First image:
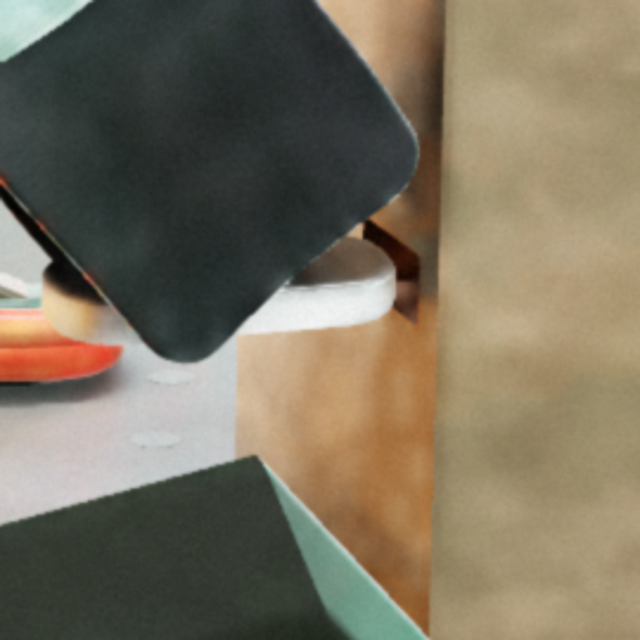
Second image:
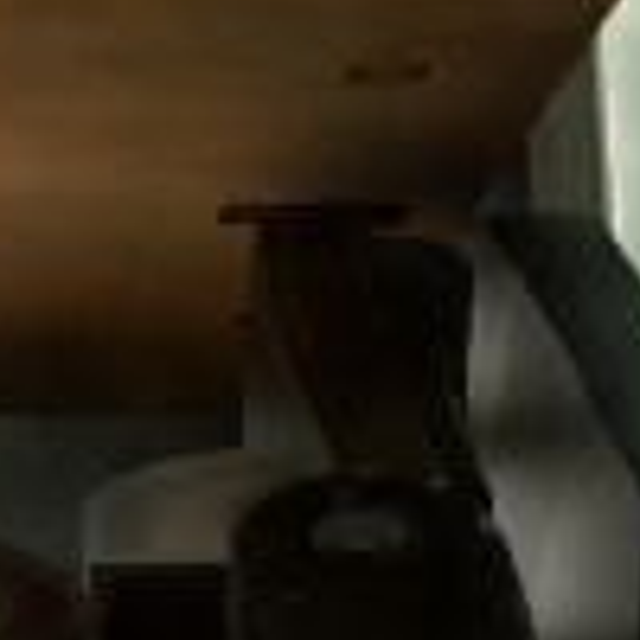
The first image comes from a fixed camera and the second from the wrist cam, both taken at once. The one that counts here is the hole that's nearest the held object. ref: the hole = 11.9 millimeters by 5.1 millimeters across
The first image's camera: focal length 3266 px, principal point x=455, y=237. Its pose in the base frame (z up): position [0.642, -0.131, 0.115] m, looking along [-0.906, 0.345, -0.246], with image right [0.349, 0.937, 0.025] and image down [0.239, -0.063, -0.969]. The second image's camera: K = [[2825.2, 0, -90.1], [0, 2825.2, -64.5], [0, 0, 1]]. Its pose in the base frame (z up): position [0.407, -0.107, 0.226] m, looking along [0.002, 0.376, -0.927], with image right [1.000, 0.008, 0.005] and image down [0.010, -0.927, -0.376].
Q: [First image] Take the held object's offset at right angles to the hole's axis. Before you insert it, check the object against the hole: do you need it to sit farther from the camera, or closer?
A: Farther
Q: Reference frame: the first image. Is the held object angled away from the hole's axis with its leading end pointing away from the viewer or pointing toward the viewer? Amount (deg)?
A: 0 degrees
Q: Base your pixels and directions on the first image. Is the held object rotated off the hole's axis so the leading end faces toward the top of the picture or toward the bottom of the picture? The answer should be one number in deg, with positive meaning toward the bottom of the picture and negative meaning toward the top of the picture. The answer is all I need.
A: -1
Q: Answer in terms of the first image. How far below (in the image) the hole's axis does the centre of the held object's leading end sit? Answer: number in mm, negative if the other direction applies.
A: 0
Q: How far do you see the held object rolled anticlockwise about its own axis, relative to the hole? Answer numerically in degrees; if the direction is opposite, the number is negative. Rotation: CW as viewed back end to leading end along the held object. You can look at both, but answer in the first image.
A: -7
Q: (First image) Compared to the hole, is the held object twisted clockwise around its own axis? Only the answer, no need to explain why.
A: Yes
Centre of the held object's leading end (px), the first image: x=387, y=273
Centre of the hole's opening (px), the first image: x=389, y=269
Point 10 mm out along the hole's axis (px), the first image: x=253, y=279
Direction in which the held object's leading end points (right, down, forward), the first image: [0.94, -0.08, 0.34]
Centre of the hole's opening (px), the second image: x=315, y=214
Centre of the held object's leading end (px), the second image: x=401, y=240
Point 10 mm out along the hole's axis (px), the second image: x=322, y=372
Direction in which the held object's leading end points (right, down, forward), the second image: [0.01, -0.93, 0.36]
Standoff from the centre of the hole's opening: 2 mm
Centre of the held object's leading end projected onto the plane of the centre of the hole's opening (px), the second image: x=399, y=210
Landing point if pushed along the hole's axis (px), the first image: x=414, y=271
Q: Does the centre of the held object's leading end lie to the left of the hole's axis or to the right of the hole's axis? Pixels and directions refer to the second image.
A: Right
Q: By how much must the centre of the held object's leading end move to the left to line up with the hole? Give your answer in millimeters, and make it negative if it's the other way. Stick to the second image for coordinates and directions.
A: 5
